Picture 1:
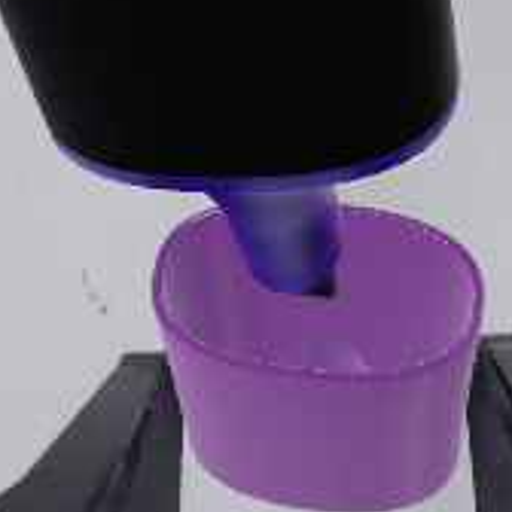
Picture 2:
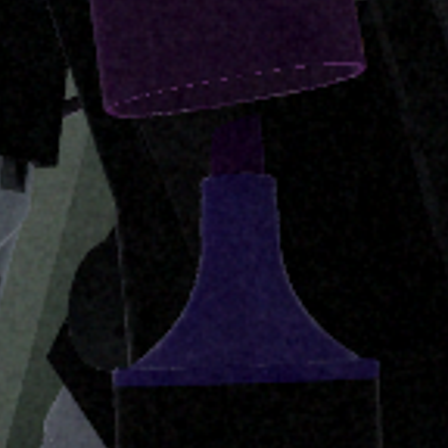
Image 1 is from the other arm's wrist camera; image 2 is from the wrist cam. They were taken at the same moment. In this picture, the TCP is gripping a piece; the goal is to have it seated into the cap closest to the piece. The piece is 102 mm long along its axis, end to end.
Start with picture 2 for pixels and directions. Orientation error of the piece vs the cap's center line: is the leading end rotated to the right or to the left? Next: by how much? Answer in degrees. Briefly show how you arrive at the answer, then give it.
Leading end at (236, 114)
30 mm back along its center line: (247, 403)
If it were straight, that would be at (282, 400)
The difference has a component of 34.4 px to the left
At about 9.6 px/mm, that's 34.4 / 9.6 = 3.6 mm
Its rear end leans asin(3.6 / 30) = 7° that way, so its leading end points to the right
Final answer: Right, 7°
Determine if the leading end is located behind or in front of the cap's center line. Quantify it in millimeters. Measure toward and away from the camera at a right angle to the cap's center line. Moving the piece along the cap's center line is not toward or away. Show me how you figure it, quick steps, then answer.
Picture 2: leading end at (236, 114), cap at (235, 90)
Picture 1: leading end at (307, 293), cap at (317, 286)
Let g be the gap along the axis, d the offset away from picture 2's camera, and s the offset to the right in picture 2
s ≈ -0.2 mm
In picture 2 it looks 2.4 mm out along the axis: 0.99 g + 0.16 d = 2.4
In picture 1 it looks -0.5 mm out along the axis: 0.49 g - 0.84 d - 0.23 s = -0.5
Solving: g = 2.1 mm, d = 1.9 mm
Final answer: Behind, 1.9 mm
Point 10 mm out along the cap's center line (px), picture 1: (313, 221)
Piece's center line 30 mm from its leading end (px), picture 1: (240, 48)
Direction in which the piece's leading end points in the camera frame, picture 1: [0.15, 0.64, 0.75]
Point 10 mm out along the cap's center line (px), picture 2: (250, 187)
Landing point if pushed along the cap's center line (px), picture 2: (233, 94)
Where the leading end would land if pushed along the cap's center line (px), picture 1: (308, 306)
